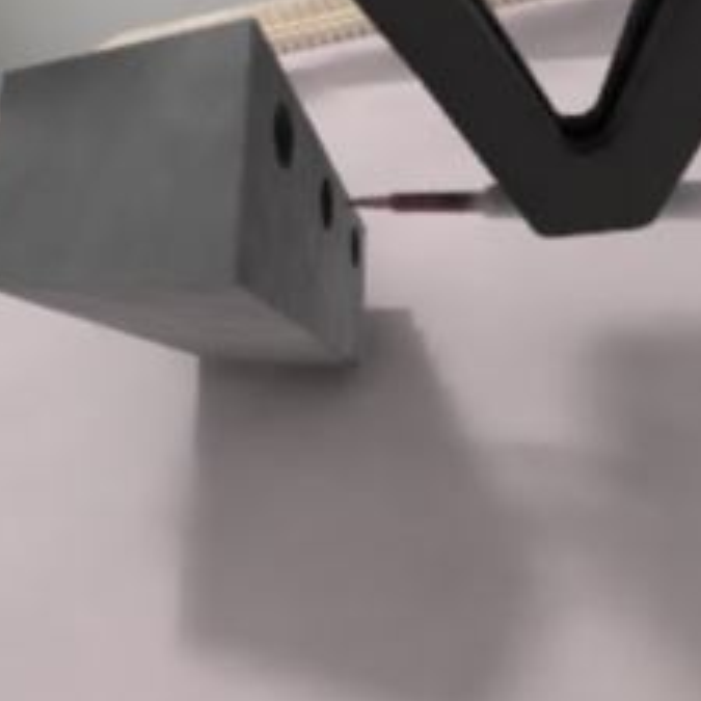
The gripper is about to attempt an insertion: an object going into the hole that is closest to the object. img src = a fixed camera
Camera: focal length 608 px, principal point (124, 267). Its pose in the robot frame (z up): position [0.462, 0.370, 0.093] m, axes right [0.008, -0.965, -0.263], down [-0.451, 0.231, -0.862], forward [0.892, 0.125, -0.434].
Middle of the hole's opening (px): (327, 203)
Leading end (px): (345, 202)
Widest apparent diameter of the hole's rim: 55 px
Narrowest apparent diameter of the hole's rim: 11 px
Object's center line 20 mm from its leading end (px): (467, 202)
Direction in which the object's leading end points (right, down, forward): [-0.87, -0.05, 0.49]
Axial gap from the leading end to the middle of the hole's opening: 3.8 mm
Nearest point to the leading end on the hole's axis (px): (347, 202)
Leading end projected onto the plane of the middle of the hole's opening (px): (324, 204)
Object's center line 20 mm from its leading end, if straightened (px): (467, 195)
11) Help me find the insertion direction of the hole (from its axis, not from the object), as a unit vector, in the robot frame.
[0.44, 0.90, 0.00]
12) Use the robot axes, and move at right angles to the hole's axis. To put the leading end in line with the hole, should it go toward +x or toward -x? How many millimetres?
+x, 1.9 mm
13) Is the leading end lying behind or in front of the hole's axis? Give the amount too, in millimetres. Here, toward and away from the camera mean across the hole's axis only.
Can't tell exactly from this view: probably between 5.0 mm in front and 7.0 mm behind. I'd look again from closer, or from another side.
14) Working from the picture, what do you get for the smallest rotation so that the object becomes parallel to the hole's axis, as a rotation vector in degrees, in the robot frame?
[-3, 1, 1]
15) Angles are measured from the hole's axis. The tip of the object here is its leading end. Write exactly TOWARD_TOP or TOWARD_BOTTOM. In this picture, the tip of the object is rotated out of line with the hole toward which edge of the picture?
TOWARD_TOP
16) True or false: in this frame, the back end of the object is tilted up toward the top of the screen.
False
